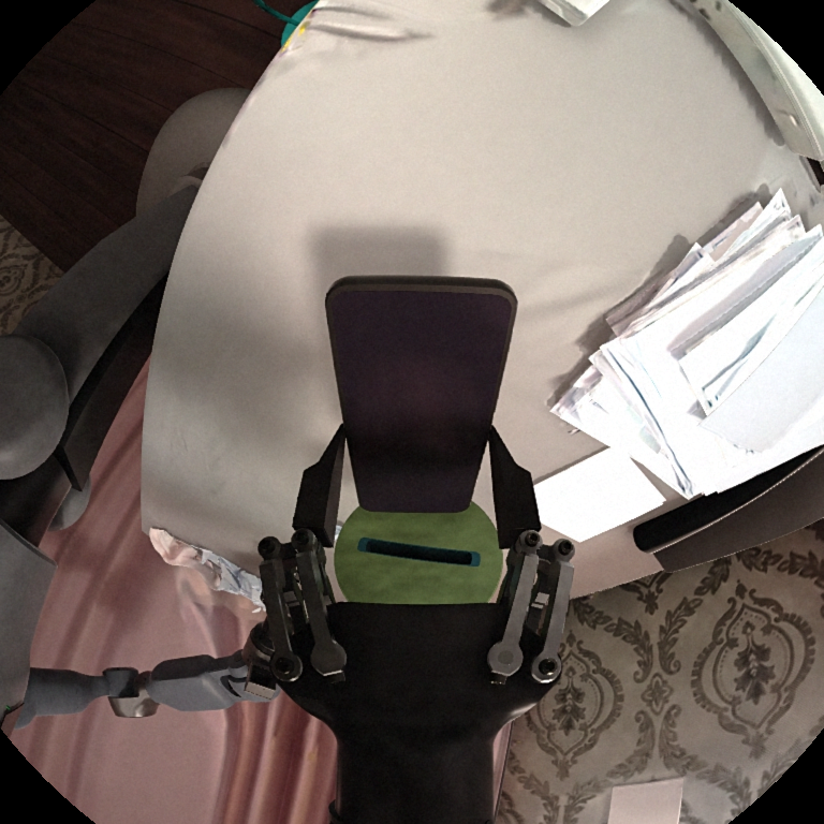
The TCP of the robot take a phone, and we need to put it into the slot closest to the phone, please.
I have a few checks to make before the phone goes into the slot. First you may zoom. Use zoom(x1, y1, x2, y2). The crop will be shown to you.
zoom(200, 200, 680, 680)
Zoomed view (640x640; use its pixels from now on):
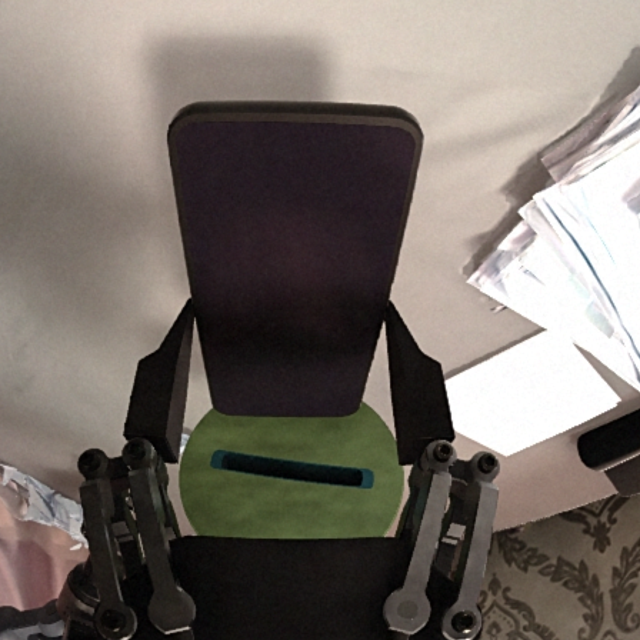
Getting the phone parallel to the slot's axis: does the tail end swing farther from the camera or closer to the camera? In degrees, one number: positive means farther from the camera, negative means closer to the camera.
1
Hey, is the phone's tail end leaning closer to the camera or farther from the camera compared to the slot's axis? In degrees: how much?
closer, 1°
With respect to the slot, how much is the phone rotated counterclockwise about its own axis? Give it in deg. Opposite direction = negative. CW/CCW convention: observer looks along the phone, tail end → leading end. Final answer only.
9
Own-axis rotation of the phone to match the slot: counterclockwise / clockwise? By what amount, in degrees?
clockwise, 9°
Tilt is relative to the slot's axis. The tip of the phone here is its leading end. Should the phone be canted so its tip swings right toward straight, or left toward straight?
Right
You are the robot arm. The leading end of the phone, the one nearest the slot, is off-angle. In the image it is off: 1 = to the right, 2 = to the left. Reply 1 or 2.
2
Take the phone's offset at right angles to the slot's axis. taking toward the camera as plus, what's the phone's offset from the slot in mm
-22.2 mm
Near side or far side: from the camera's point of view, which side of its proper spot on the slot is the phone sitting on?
Far side
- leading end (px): (285, 411)
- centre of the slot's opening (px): (291, 470)
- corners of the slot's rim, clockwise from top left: (224, 451), (363, 469), (361, 486), (220, 468)
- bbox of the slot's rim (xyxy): [220, 451, 363, 486]
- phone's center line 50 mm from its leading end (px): (288, 348)
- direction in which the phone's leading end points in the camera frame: [-0.01, 0.71, 0.70]
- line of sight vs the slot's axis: 23°
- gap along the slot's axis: 21.3 mm
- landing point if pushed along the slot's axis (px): (286, 431)
